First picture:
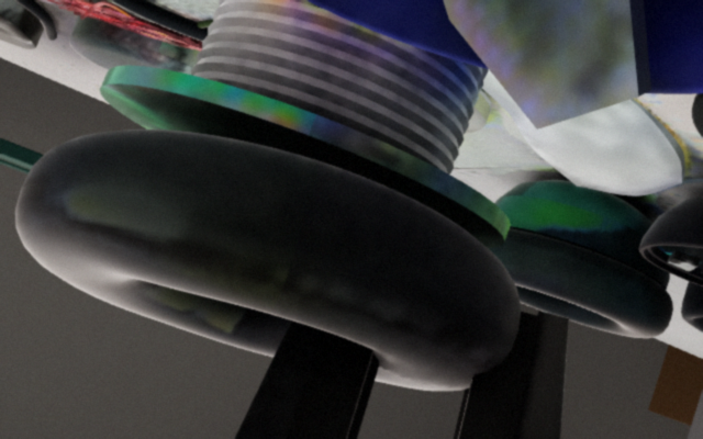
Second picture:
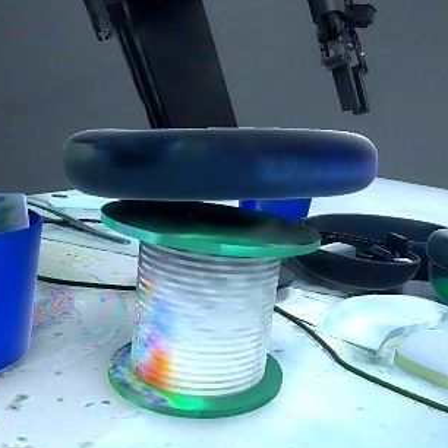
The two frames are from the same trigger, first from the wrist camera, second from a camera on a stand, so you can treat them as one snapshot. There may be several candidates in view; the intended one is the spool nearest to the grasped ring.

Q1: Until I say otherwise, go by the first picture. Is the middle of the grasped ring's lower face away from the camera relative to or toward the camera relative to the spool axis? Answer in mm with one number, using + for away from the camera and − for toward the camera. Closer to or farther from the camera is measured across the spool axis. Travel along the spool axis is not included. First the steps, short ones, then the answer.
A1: The first picture: leading end at (284, 226), spool at (303, 174)
The second picture: leading end at (228, 193), spool at (216, 219)
Let g be the gap along the axis, d the offset away from the first picture's camera, and s the offset to the right in the first picture
s ≈ 0.1 mm
In the first picture it looks 9.8 mm out along the axis: 0.99 g + 0.14 d = 9.8
In the second picture it looks 2.9 mm across the axis (right is positive): 1.0 d - 0.03 s = 2.9
Solving: g = 9.5 mm, d = 2.9 mm
Final answer: 2.9
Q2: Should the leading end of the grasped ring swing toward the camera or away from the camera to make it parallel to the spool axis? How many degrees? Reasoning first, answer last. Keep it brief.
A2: If it were straight, the grasped ring would be seen about 86° from end-on
It's seen about 77° from end-on
Its back end leans 86 - 77 = 9° toward the camera, so its leading end points away from the camera
Final answer: toward, 9°
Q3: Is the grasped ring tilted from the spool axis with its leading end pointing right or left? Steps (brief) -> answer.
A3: Leading end at (284, 226)
20 mm back along its center line: (251, 334)
If it were straight, that would be at (244, 332)
The difference has a component of 7.4 px right
At about 5.76 px/mm, that's 7.4 / 5.76 = 1.3 mm
Its back end leans asin(1.3 / 20) = 4° that way, so its leading end points left
Final answer: left
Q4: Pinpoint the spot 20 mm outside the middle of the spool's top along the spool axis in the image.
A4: (263, 281)
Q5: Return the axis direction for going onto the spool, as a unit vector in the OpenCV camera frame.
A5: [0.34, -0.93, 0.11]
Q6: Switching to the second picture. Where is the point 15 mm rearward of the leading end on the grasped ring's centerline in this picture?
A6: (226, 147)
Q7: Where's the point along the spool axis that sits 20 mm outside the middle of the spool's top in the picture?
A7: (222, 160)
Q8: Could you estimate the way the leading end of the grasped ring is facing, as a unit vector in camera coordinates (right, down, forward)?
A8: [0.00, 0.97, 0.23]
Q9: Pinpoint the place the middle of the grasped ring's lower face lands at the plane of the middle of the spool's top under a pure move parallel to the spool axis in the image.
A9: (224, 220)
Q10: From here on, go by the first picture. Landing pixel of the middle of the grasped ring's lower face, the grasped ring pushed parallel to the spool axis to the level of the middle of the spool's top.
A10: (303, 176)
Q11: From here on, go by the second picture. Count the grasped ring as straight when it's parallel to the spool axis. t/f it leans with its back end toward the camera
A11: false
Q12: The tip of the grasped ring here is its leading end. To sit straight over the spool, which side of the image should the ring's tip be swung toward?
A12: Left
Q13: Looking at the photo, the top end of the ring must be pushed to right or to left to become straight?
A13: right
